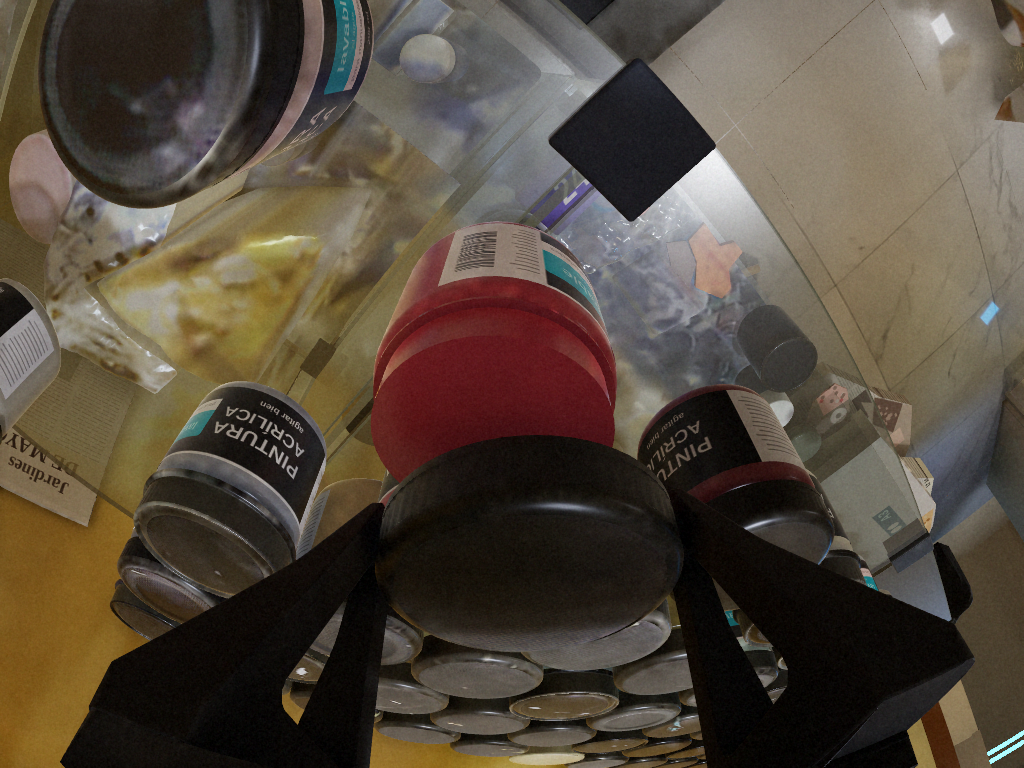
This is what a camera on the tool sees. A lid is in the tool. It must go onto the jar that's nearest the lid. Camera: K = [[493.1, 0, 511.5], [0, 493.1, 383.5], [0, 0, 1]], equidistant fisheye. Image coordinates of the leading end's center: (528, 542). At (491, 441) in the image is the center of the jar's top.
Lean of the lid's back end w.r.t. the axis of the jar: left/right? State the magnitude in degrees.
right, 1.4°
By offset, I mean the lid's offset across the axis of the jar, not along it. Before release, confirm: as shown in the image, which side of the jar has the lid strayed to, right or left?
Right
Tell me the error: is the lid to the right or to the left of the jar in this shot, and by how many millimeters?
To the right, 9 millimeters
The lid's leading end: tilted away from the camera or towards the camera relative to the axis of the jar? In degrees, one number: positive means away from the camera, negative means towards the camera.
0.7
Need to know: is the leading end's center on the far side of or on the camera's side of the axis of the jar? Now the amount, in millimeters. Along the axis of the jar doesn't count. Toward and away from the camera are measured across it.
far side, 13 mm
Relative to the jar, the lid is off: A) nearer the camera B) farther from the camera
B
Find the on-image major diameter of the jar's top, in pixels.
245 px
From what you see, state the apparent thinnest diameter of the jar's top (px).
182 px
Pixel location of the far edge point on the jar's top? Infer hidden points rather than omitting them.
(493, 518)
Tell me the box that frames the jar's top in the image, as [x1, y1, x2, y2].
[370, 335, 615, 517]
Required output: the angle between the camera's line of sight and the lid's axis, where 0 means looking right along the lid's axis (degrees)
54.4°
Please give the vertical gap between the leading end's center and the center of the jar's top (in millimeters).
21 mm
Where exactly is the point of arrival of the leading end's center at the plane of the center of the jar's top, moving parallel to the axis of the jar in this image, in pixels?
(527, 478)
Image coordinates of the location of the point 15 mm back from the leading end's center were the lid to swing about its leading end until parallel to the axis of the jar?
(529, 597)
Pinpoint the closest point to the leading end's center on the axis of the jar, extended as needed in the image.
(488, 507)
